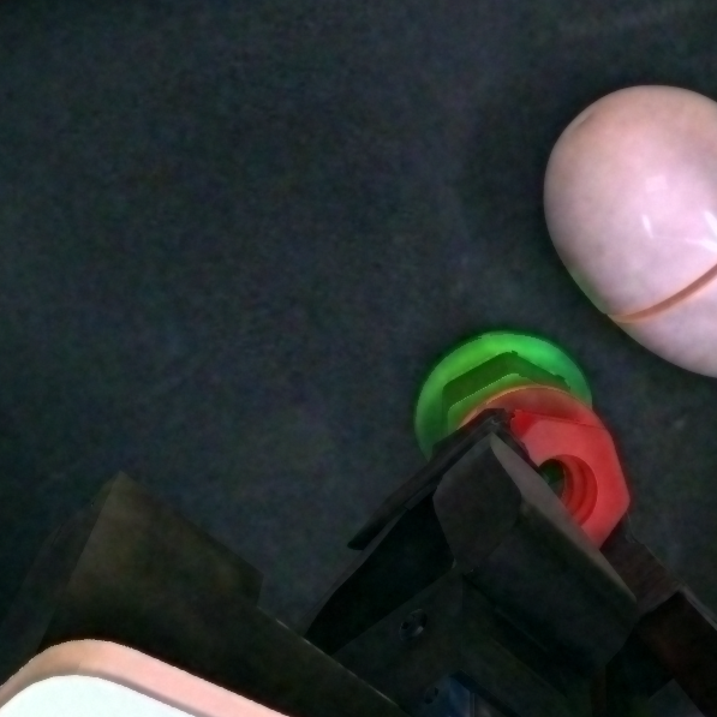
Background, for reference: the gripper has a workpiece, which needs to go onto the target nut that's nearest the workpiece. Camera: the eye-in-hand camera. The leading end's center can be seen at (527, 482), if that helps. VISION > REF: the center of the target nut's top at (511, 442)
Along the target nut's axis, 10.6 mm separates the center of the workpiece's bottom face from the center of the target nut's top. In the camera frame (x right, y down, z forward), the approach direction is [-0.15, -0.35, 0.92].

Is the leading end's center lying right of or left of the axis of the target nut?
right
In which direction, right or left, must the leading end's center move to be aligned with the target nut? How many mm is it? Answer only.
left, 0.7 mm
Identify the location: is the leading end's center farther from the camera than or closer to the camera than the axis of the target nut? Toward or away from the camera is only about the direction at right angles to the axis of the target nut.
farther
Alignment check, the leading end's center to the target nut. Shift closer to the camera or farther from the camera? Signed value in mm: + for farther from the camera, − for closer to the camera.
-3.0
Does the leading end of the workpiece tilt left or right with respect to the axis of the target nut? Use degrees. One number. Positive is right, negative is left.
-22
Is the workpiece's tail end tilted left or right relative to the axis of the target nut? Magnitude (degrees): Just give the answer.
right, 22 degrees
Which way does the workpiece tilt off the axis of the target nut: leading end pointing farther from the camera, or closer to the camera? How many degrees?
farther, 12 degrees
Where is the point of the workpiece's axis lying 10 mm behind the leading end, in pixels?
(554, 491)
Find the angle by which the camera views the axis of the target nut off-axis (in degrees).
27 degrees
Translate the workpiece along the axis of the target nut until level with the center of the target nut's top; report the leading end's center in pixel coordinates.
(519, 455)
